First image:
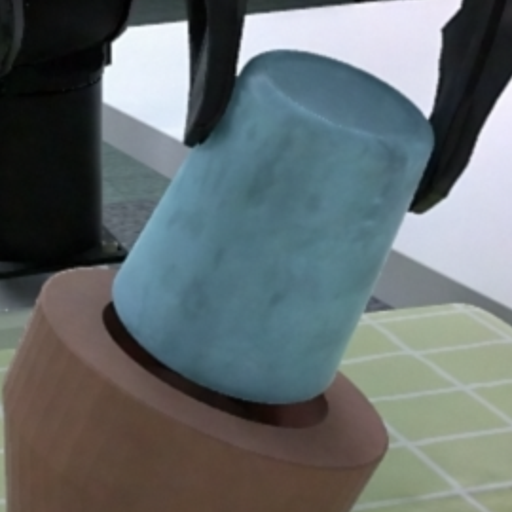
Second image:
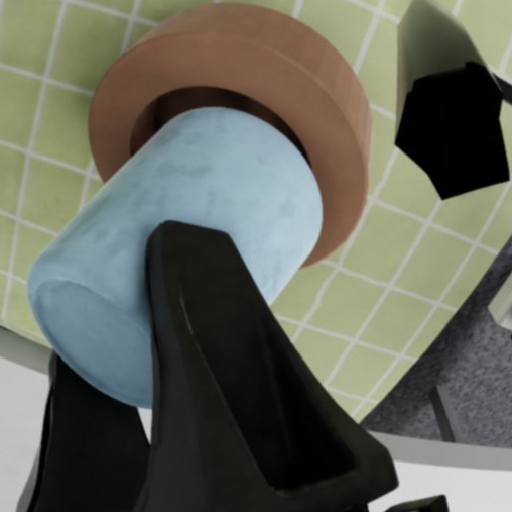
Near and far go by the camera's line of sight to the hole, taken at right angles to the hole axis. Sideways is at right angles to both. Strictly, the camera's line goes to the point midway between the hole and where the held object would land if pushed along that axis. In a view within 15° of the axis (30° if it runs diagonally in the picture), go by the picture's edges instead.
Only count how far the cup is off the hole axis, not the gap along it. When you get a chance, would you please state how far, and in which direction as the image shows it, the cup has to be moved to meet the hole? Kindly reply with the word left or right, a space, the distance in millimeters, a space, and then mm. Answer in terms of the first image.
right 2.4 mm

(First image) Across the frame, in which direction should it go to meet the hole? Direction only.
right

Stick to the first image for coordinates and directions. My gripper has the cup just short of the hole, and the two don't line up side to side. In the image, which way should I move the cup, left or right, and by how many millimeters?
Right, 2.4 mm

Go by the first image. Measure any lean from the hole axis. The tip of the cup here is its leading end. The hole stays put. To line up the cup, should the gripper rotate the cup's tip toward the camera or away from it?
Rotate the tip 12° toward the camera.

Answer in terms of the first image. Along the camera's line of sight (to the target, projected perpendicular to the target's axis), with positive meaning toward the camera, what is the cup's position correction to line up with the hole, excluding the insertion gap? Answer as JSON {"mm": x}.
{"mm": 8.4}

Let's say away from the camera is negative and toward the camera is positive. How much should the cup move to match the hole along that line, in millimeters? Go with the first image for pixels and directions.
+8.4 mm

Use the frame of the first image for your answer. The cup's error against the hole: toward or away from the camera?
Away
